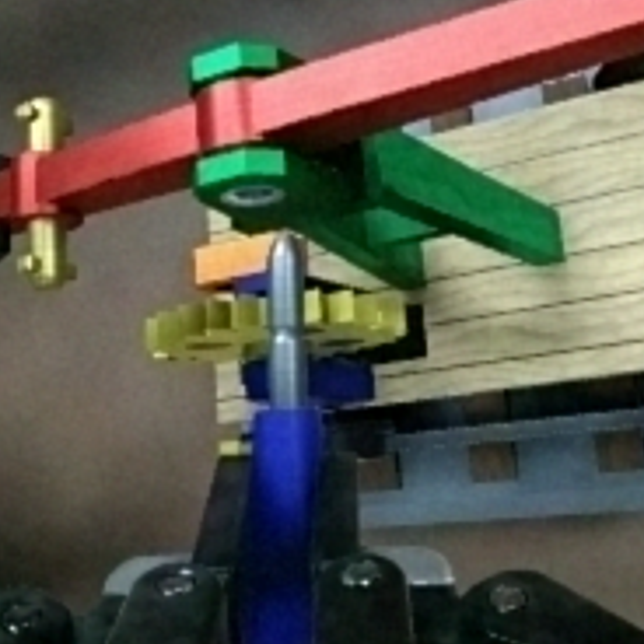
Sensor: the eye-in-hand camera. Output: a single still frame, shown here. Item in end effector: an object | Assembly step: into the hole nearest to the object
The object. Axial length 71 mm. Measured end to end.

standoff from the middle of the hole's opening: 0.008 m
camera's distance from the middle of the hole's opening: 17.4 cm
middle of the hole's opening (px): (252, 195)

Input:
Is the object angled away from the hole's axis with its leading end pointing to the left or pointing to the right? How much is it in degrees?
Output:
3 deg right

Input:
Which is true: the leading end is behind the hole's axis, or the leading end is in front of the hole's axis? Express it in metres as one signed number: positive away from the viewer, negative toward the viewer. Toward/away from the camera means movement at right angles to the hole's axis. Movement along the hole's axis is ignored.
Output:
0.003

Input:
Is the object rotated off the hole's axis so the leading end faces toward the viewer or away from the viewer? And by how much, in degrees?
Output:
1 deg toward
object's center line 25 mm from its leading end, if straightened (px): (294, 373)
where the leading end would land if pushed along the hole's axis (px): (281, 198)
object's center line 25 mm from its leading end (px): (287, 374)
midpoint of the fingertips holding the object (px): (291, 511)
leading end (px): (284, 239)
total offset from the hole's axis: 0.006 m
